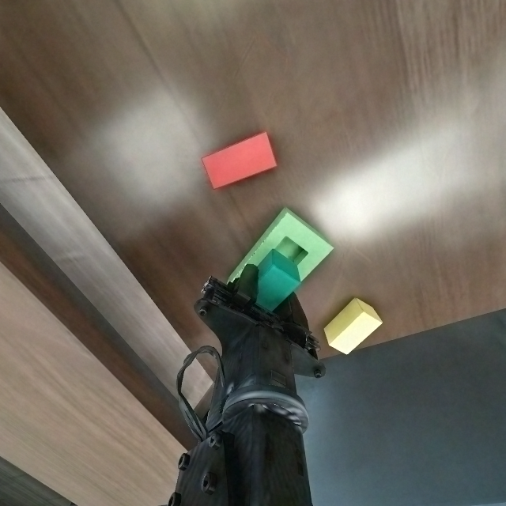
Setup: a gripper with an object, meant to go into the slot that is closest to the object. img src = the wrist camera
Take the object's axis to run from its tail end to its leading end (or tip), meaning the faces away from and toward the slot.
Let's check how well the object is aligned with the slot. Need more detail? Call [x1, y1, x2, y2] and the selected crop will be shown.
[170, 210, 330, 370]
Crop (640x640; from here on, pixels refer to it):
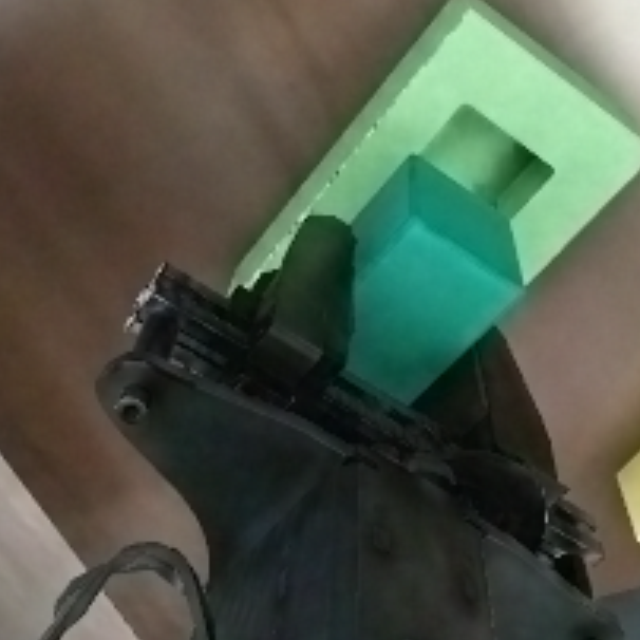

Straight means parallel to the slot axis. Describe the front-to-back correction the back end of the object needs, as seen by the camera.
Leaning toward the camera

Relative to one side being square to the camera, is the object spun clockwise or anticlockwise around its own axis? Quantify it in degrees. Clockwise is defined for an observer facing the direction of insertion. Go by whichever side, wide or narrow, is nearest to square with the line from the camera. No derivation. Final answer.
Clockwise, 35.1°

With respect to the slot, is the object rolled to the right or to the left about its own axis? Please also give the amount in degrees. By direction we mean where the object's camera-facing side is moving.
Left, 0.2°
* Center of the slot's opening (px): (433, 223)
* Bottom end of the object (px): (382, 272)
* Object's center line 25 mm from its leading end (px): (379, 339)
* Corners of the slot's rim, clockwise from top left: (464, 100), (558, 170), (406, 332), (317, 273)
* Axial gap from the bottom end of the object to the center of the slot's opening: 22.7 mm
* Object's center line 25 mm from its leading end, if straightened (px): (380, 332)
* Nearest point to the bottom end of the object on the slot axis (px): (437, 267)
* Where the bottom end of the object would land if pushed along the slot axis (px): (383, 229)
